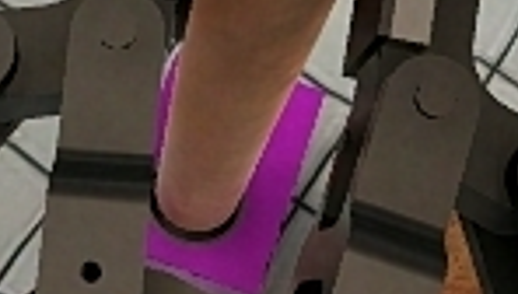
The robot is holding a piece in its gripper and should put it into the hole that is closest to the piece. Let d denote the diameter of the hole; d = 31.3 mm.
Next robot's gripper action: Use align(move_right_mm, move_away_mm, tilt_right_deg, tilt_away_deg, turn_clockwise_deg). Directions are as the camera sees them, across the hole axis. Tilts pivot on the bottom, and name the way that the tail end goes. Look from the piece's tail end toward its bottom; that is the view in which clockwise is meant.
align(0.0, -0.4, -1, 0, 0)
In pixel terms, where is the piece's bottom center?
(196, 191)
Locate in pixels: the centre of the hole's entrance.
(195, 195)
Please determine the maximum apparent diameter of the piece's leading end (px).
83 px
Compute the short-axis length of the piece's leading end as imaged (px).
79 px
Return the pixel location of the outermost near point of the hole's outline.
(183, 239)
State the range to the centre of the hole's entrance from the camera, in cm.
30.8 cm
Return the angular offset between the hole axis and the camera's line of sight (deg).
18 degrees
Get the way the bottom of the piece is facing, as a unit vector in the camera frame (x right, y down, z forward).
[-0.07, 0.36, 0.93]
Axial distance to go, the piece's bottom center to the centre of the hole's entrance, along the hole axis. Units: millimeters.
Unclear at this size: about 0 to 21 mm. A closer look would settle it.
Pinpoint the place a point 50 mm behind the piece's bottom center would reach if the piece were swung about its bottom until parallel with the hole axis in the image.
(211, 138)
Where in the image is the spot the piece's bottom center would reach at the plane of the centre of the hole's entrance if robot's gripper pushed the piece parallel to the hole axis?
(196, 194)
